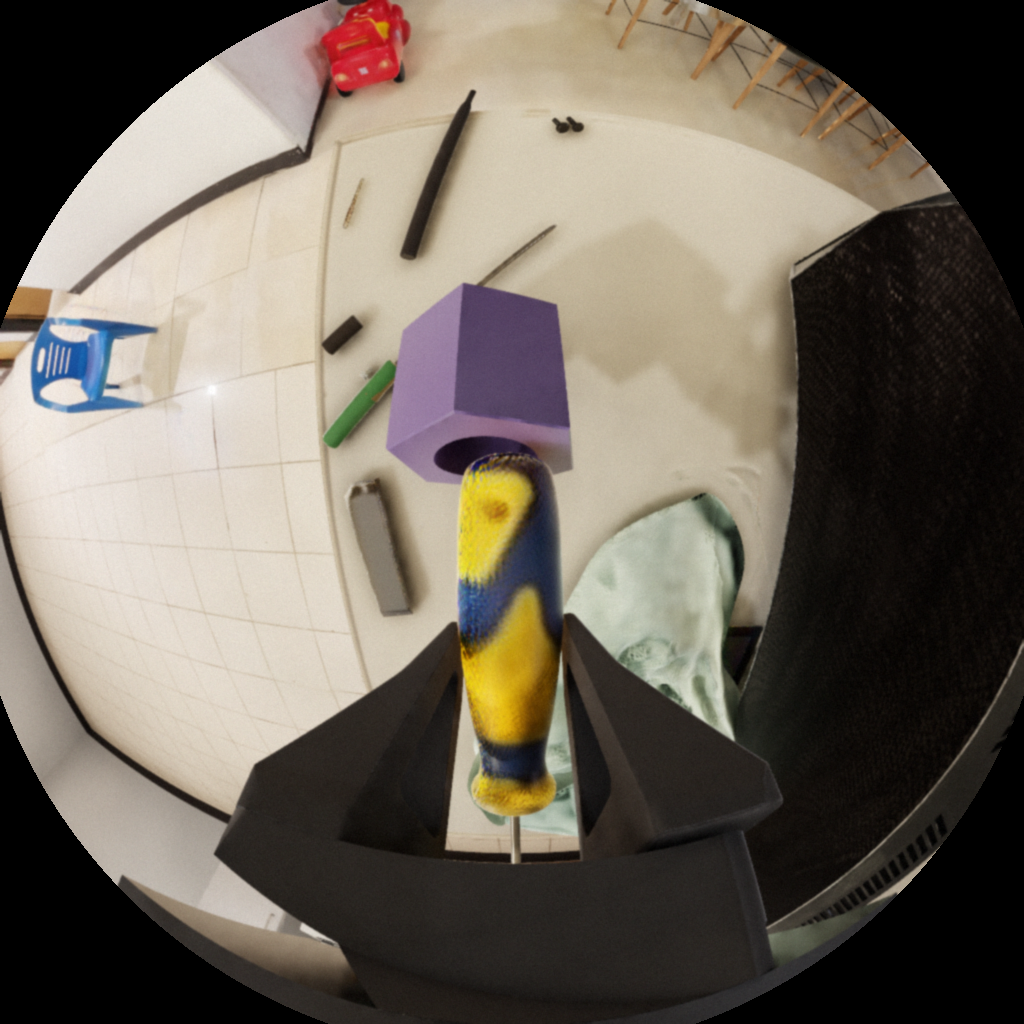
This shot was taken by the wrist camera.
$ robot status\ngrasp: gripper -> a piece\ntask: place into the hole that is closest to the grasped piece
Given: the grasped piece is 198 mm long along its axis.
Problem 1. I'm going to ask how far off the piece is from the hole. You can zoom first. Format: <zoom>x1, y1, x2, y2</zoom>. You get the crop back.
<zoom>210, 260, 810, 860</zoom>
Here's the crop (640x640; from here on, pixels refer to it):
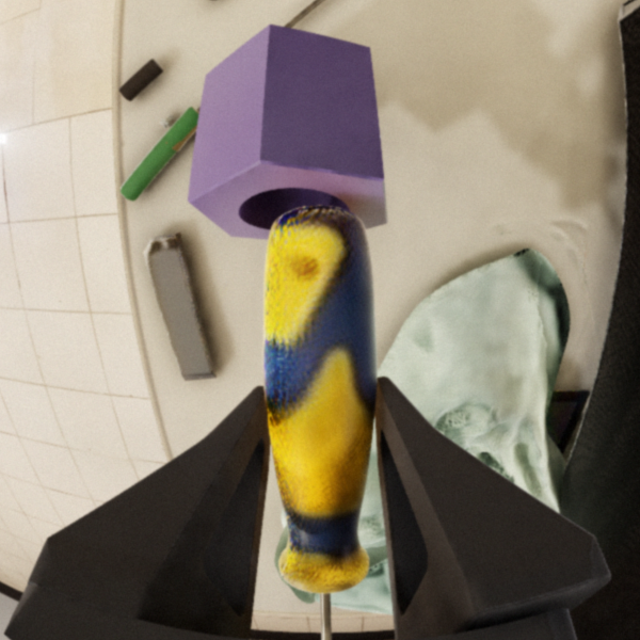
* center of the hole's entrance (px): [294, 212]
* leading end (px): [317, 213]
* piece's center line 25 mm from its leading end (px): [319, 301]
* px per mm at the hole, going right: 3.4
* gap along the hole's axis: 1.3 mm
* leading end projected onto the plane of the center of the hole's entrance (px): [317, 209]
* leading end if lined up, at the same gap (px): [294, 216]
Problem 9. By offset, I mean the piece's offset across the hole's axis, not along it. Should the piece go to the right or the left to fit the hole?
It should go to the left.
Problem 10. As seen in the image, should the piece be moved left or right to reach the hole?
Left
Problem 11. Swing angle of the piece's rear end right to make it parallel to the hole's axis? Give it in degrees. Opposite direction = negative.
0
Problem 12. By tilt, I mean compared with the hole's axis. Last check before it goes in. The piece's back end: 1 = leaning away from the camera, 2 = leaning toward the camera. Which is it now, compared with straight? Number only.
1
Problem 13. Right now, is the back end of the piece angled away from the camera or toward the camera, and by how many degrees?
Away from the camera, 4 degrees
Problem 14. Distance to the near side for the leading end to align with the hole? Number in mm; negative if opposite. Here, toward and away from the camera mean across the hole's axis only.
-2.4
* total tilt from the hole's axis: 4°
